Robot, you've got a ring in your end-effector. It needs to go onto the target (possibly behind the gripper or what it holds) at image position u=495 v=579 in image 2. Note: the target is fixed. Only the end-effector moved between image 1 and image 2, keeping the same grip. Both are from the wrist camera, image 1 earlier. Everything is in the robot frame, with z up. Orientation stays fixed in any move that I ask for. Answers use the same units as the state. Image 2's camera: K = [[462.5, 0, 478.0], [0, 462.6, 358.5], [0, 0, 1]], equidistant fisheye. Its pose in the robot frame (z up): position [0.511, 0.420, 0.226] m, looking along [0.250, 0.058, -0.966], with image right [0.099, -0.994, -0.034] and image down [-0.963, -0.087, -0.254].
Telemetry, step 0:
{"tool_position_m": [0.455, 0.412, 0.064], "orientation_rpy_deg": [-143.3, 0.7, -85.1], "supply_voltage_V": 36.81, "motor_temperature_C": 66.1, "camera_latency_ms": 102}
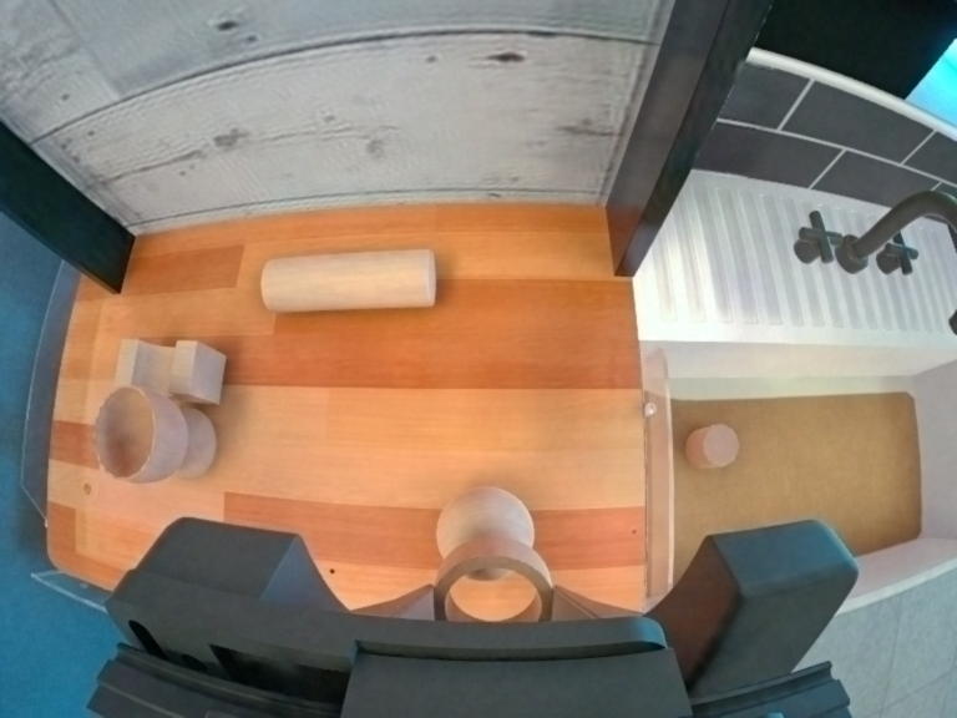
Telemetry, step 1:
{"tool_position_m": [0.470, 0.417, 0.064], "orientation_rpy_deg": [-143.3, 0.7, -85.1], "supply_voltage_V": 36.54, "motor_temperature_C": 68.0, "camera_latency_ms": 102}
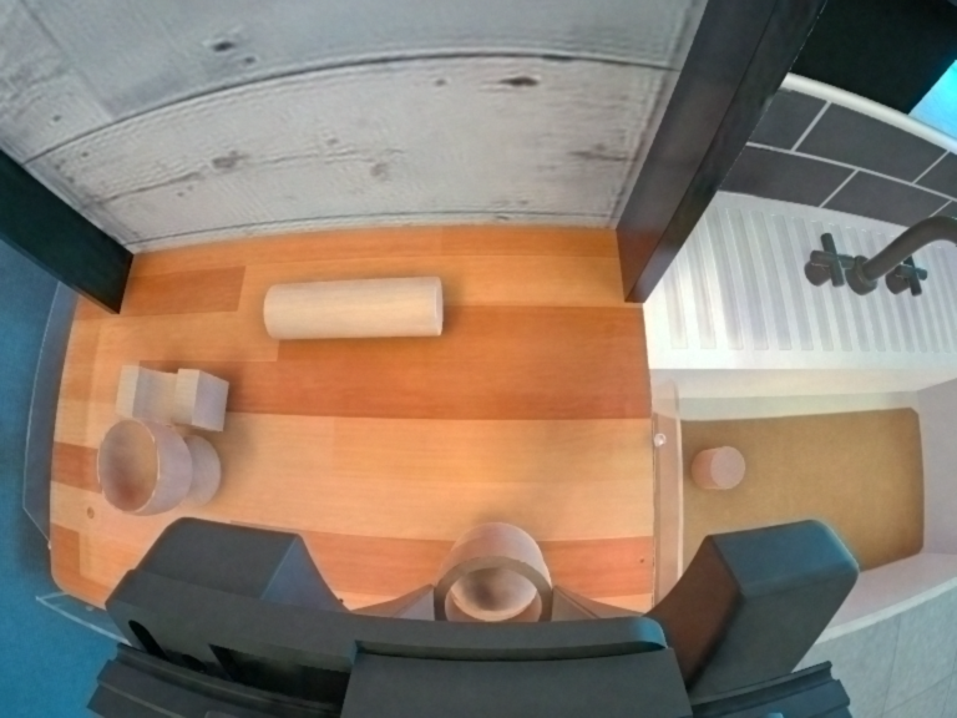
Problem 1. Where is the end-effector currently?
[0.470, 0.417, 0.064]
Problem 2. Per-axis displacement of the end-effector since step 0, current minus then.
[0.015, 0.005, 0.000]
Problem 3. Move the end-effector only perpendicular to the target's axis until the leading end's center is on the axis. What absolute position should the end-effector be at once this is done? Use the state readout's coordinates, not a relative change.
[0.471, 0.416, 0.064]
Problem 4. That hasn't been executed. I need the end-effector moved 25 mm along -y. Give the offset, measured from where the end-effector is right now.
[0.000, -0.025, 0.000]
